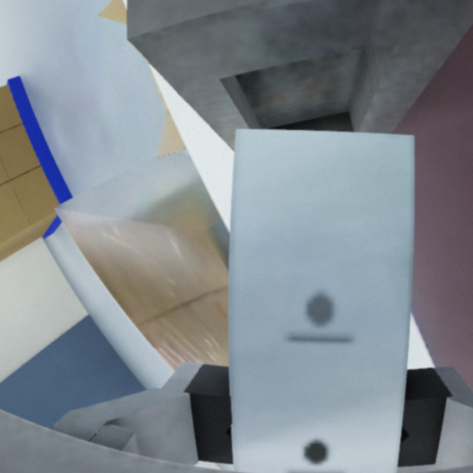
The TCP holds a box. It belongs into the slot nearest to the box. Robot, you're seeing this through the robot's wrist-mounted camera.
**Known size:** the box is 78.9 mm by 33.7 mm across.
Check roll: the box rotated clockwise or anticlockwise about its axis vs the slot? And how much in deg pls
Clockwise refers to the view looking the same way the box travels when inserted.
Anticlockwise, 0.2°
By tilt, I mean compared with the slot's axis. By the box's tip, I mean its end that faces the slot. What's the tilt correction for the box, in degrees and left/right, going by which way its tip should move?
14.5° left
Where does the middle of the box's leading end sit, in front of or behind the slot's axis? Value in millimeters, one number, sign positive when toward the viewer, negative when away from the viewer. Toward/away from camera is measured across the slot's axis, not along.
2.1
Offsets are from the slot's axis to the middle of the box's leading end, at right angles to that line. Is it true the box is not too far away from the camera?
Yes
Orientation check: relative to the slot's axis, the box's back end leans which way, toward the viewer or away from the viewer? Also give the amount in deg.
Toward, 0.4°
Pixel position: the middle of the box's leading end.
(322, 166)
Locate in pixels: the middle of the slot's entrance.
(310, 118)
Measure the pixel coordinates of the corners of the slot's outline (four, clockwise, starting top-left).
(219, 79), (396, 44), (355, 138), (267, 157)
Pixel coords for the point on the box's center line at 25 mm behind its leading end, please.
(319, 253)
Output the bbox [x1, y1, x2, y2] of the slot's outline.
[219, 44, 396, 157]
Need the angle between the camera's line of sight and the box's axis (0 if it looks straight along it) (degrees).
80.4°
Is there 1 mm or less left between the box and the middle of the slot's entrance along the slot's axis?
No
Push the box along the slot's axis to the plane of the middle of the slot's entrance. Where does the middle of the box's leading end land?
(310, 116)
